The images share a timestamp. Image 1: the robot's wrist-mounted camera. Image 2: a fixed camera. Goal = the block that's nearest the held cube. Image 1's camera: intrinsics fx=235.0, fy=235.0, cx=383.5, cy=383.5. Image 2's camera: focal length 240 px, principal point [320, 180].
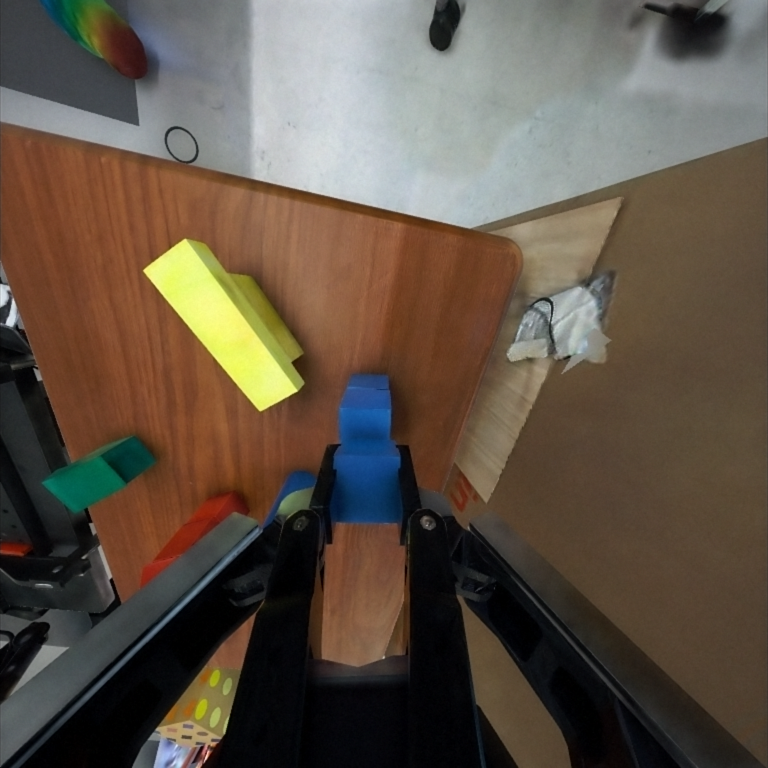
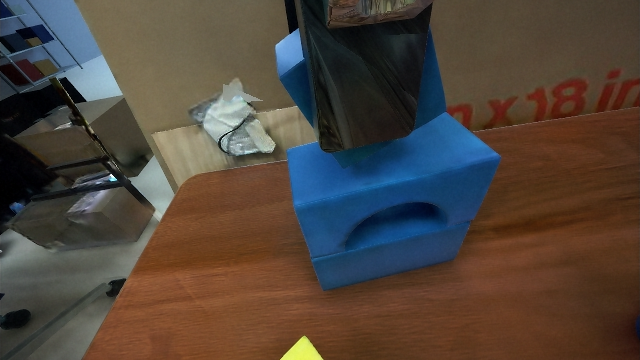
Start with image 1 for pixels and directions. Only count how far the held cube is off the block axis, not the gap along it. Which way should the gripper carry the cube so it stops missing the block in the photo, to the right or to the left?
It should carry it to the left.

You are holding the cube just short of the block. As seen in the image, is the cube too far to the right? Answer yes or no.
Yes

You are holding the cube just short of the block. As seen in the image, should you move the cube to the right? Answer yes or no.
No

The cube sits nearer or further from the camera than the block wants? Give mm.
Nearer, 0.9 mm.

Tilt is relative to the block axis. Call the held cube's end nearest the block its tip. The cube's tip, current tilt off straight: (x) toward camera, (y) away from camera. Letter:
y

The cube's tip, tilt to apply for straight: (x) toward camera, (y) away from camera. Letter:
x

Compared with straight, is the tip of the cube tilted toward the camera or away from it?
The tip is tilted 21° away from the camera.
